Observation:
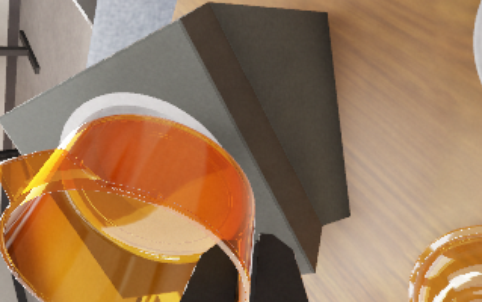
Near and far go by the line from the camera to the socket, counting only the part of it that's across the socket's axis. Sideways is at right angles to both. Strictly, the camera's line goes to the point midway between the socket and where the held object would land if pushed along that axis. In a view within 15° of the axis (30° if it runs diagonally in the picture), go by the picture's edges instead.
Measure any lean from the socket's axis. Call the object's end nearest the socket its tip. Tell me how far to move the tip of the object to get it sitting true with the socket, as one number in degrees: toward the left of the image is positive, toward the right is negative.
-12.4°
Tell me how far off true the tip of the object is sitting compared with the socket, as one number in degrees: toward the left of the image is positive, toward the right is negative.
12.4°
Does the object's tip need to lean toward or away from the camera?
It needs to lean away from the camera.
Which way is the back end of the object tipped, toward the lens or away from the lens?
Away from the lens
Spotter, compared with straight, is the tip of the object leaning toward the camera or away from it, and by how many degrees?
Toward the camera, 2.7°
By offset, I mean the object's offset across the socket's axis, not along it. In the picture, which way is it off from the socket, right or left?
right
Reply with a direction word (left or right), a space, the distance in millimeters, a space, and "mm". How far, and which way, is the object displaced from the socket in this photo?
right 5.0 mm
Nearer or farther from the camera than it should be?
nearer
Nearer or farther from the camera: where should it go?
farther
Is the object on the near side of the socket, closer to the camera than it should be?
Yes
